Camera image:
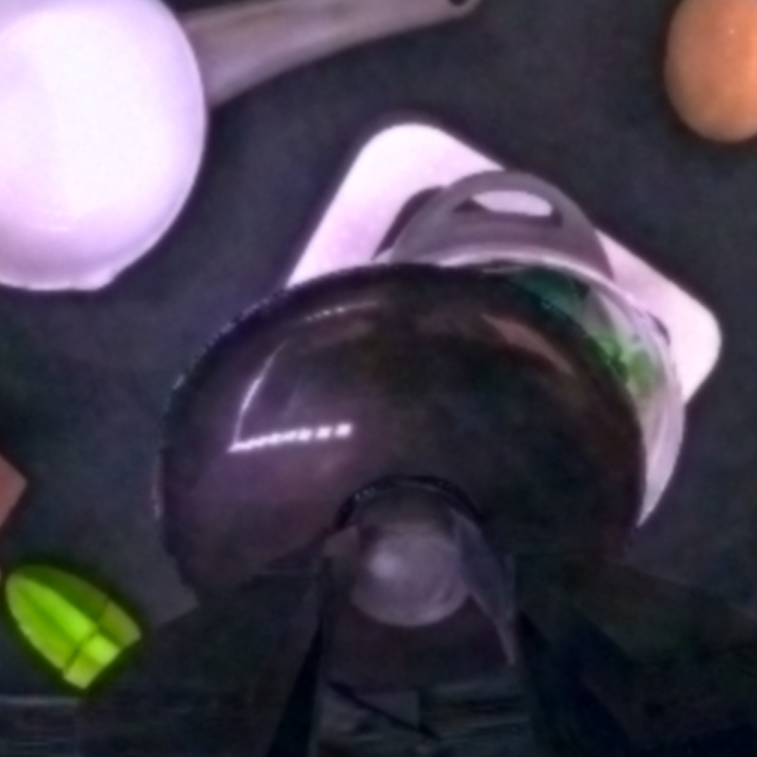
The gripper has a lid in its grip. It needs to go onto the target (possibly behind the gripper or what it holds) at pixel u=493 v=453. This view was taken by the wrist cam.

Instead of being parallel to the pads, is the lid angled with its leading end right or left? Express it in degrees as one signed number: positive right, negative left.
0
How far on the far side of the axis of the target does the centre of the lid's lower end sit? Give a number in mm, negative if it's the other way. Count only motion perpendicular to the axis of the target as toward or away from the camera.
-15
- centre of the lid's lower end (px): [401, 506]
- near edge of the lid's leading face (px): [336, 271]
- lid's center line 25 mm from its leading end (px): [406, 576]
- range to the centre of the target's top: 20.4 cm
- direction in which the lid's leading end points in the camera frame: [0.01, -0.48, 0.88]
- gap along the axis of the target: 36 mm
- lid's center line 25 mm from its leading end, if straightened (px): [408, 578]
